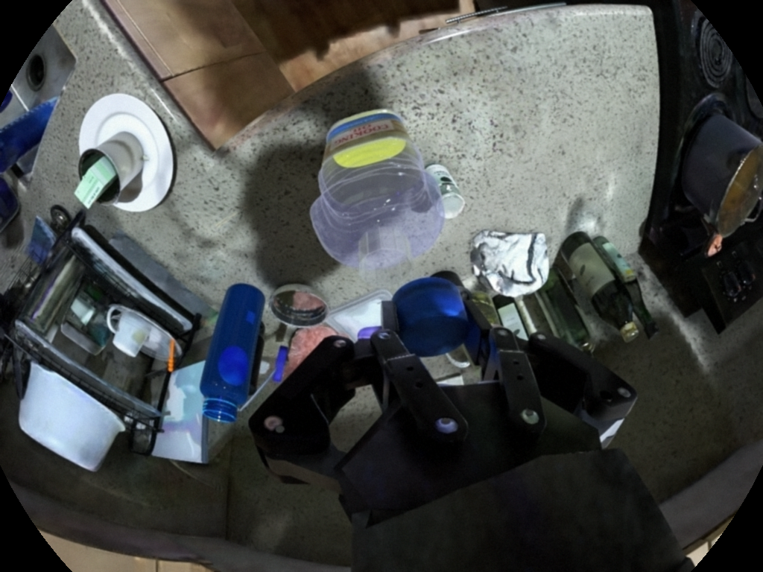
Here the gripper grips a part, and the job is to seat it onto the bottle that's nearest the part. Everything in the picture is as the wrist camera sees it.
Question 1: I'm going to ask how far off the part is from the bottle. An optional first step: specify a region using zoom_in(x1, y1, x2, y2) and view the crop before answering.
zoom_in(310, 170, 520, 380)
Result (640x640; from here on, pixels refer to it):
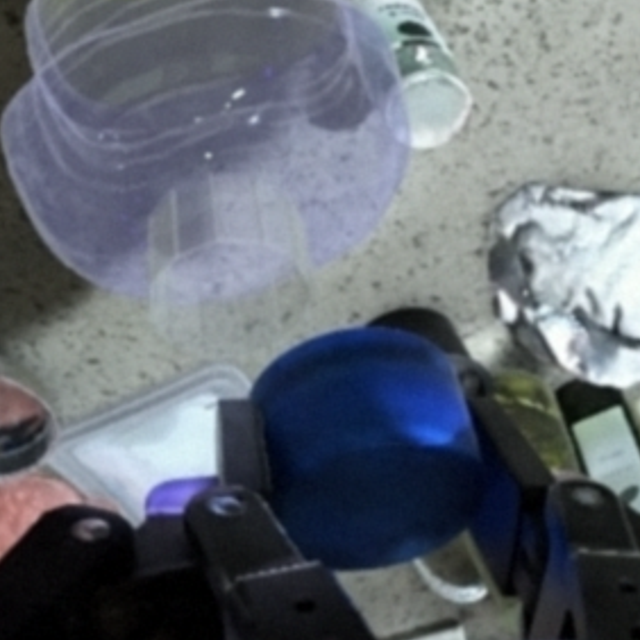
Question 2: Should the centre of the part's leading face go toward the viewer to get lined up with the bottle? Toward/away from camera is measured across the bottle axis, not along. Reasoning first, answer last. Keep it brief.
Leading end at (351, 399), bottle at (231, 302)
Gap along the axis ≈ 28.1 mm
Pushed straight on, it lands at (329, 298)
Its miss has a component of 12.9 px away from the viewer
Scale that way ≈ 3.33 px/mm
Offset = 12.9 / 3.33 = 3.9 mm
So: yes
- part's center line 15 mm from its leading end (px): (364, 462)
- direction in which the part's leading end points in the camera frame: [-0.05, -0.73, 0.68]
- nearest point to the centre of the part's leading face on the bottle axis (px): (243, 405)
